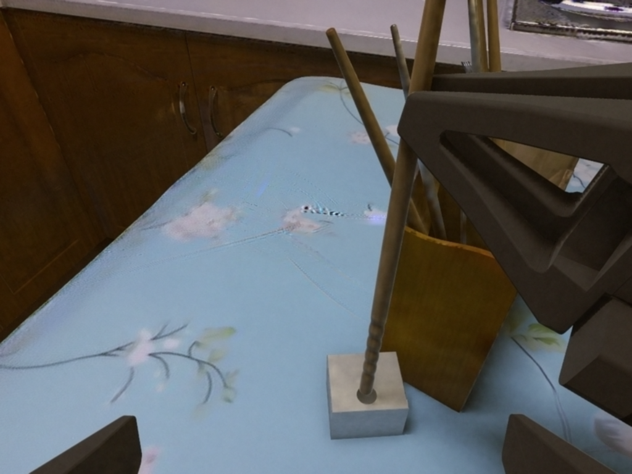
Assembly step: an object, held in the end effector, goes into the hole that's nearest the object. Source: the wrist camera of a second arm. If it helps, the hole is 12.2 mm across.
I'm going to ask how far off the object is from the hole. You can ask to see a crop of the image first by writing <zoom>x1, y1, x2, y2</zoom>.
<zoom>320, 350, 420, 450</zoom>
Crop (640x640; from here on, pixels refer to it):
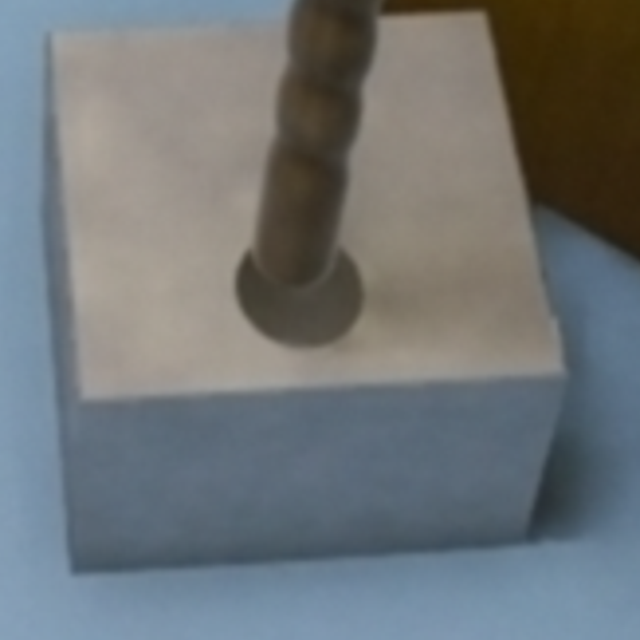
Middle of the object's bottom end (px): (292, 253)
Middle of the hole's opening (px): (299, 288)
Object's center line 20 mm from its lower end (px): (313, 134)
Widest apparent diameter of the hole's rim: 131 px
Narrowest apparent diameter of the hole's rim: 116 px
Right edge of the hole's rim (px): (363, 300)
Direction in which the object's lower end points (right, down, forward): [-0.02, 0.74, 0.67]
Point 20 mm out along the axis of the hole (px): (315, 173)
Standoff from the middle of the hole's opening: 12 mm
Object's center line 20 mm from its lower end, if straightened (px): (308, 132)
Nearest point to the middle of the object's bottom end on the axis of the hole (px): (309, 219)
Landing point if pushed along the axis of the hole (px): (282, 322)
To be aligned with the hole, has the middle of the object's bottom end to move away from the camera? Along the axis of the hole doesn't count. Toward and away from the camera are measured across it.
Yes
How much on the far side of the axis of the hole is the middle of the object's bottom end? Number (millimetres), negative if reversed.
-4
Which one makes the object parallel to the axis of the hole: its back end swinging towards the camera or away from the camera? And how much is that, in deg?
0°
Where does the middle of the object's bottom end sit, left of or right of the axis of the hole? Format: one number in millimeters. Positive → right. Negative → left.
-1
